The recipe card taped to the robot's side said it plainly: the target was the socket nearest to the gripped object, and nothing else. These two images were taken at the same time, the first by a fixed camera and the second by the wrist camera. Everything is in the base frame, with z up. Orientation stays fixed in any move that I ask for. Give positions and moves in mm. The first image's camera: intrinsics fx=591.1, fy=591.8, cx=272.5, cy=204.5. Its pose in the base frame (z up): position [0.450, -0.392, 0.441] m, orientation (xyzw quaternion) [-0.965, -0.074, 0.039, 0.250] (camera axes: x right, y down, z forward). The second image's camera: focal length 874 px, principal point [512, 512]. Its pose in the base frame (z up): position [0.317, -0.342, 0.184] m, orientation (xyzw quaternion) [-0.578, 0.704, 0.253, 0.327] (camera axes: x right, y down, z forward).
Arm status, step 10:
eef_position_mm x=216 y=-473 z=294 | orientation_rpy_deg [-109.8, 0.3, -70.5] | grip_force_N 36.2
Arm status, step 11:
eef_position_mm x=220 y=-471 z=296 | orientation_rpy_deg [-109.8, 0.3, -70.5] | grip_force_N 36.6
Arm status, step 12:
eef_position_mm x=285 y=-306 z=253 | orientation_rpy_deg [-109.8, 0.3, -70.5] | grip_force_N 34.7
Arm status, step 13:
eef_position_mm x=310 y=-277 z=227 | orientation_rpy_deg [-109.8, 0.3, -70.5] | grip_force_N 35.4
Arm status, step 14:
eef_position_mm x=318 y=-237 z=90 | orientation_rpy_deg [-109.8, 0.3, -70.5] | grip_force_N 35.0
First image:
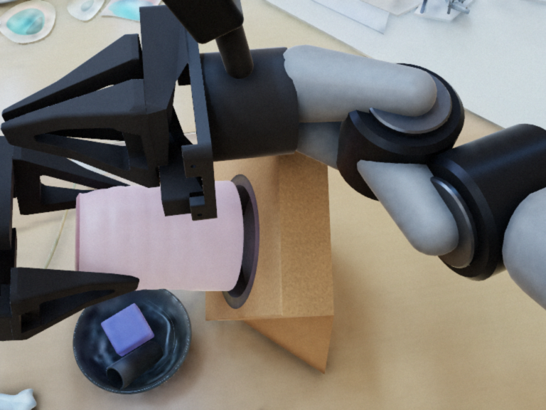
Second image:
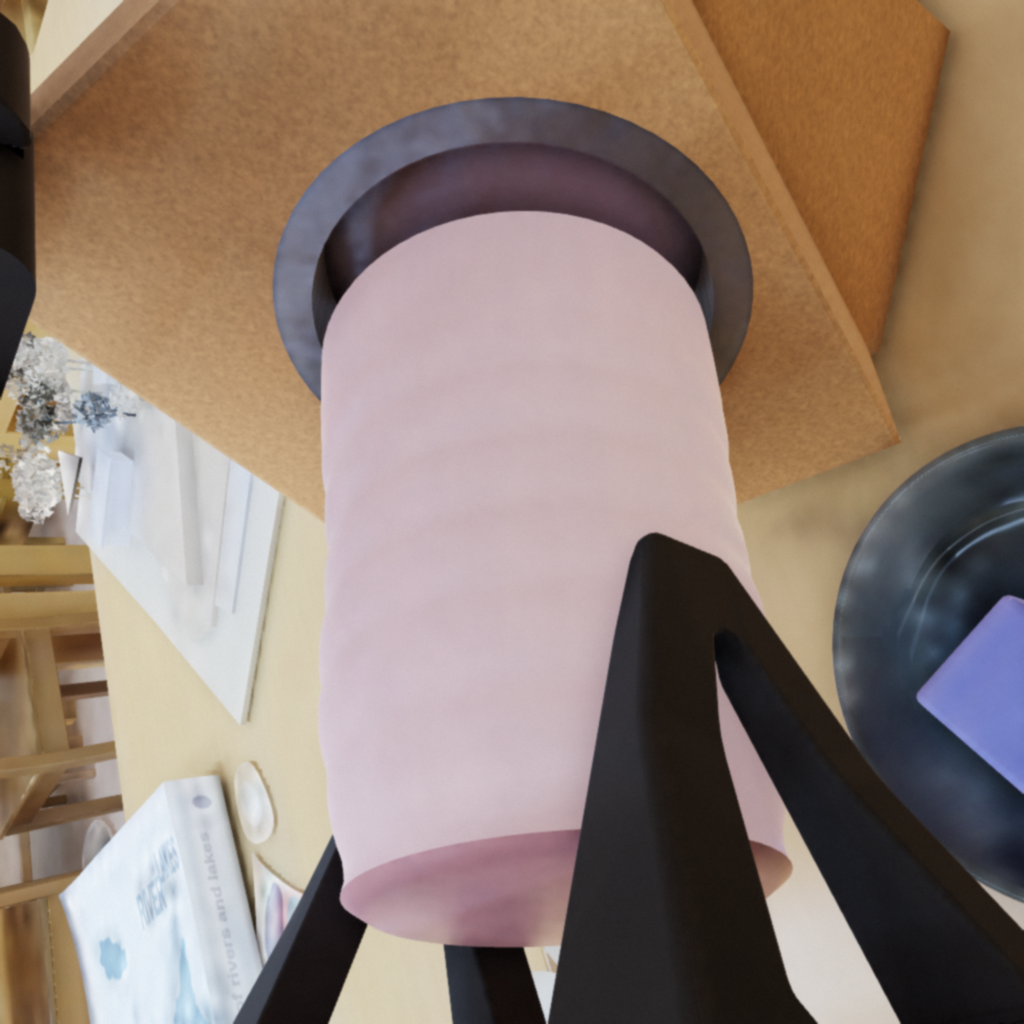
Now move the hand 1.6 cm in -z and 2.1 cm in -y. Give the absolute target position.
x=318 y=-258 z=74
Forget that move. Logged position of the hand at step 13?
x=310 y=-277 z=227
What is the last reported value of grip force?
35.0 N
